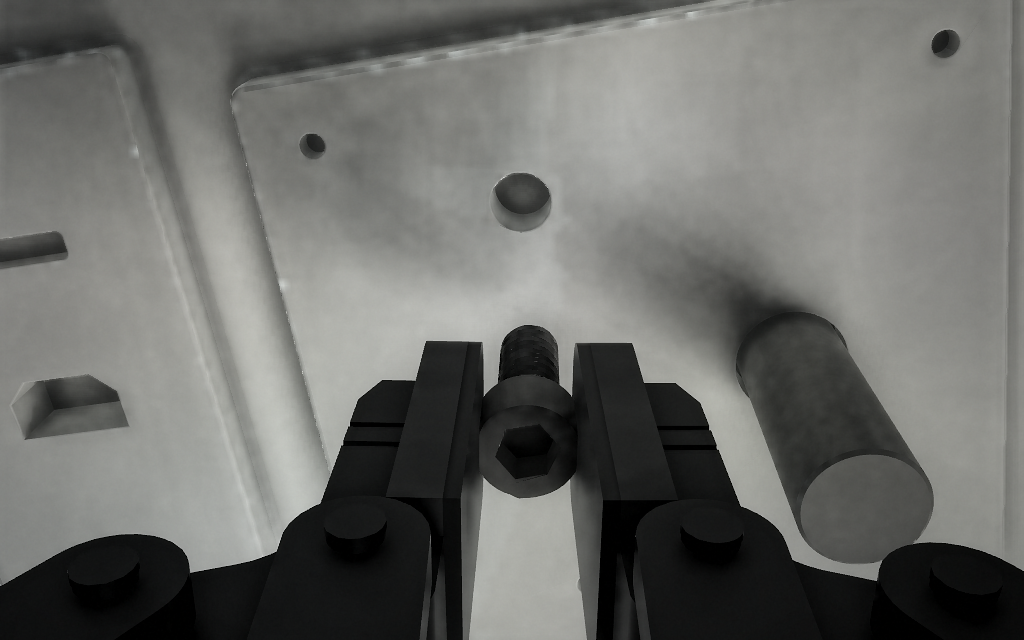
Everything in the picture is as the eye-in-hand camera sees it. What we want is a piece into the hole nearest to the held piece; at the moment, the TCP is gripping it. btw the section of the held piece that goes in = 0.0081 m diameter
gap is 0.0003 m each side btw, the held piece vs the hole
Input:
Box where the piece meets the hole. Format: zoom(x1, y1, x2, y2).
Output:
zoom(350, 100, 720, 470)
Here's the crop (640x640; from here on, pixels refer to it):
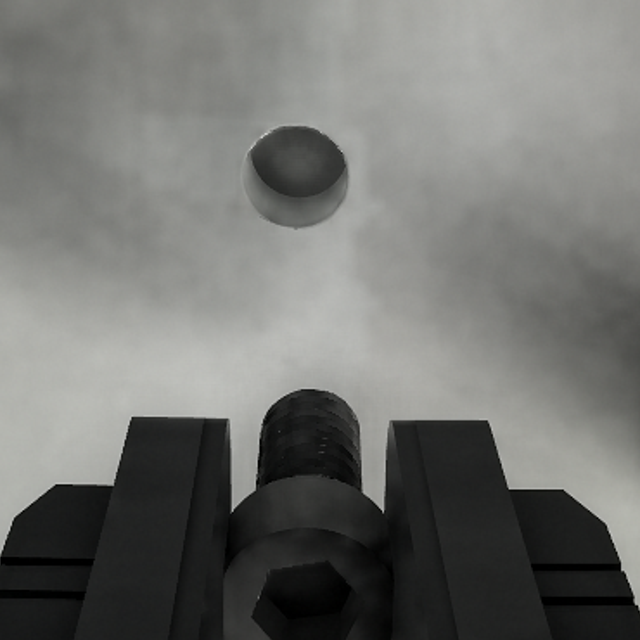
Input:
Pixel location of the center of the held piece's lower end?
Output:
(310, 433)
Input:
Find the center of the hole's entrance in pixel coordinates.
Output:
(295, 177)
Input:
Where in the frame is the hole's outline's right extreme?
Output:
(347, 183)
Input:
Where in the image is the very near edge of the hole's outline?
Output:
(300, 126)
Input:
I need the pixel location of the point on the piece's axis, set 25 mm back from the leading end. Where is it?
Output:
(307, 585)
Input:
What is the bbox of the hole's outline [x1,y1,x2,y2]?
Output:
[243, 126, 346, 226]
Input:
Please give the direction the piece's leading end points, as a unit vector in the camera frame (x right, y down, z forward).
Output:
[0.02, -0.39, 0.92]
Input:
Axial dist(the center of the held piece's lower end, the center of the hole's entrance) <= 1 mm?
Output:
no
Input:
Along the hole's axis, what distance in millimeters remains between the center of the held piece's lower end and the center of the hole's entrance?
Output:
14.2 mm
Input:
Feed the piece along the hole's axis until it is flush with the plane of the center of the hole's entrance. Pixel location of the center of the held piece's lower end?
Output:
(315, 368)
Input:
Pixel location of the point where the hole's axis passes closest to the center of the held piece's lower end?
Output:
(288, 226)
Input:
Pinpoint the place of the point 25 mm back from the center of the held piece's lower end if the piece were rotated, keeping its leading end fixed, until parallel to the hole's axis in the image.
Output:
(298, 580)
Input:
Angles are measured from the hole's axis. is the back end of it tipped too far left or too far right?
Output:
right
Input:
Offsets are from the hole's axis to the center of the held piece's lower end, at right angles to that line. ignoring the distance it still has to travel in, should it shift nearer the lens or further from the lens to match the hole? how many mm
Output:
nearer the lens, 17.5 mm
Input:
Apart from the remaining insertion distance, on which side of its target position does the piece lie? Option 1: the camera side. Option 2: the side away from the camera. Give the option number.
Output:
2
